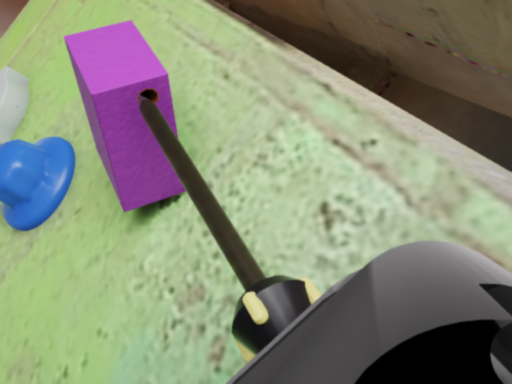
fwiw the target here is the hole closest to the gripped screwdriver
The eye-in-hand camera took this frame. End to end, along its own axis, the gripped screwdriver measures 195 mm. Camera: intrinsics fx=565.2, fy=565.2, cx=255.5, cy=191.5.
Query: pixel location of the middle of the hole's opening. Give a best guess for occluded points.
[148, 98]

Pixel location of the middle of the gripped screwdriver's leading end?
[139, 94]

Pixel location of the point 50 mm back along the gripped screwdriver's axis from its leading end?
[191, 179]

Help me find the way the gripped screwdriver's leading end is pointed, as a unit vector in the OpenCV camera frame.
[-0.44, -0.60, 0.67]

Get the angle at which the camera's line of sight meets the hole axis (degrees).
35 degrees

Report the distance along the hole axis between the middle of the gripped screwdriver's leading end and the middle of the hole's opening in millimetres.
7 mm

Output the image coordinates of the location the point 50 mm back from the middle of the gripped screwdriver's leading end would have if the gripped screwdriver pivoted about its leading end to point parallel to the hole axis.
[190, 182]

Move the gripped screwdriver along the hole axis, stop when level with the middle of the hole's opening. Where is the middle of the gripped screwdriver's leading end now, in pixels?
[133, 84]

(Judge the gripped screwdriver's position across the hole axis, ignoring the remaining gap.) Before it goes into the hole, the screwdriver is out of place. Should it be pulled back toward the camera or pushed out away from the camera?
Pushed out

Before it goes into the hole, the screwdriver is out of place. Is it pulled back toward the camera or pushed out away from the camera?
Pulled back

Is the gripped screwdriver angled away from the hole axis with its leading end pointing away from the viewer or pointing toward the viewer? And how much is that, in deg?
away, 1 degree

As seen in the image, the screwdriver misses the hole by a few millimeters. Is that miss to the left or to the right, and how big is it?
To the left, 2 mm

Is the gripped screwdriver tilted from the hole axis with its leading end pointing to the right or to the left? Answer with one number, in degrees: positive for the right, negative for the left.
-1
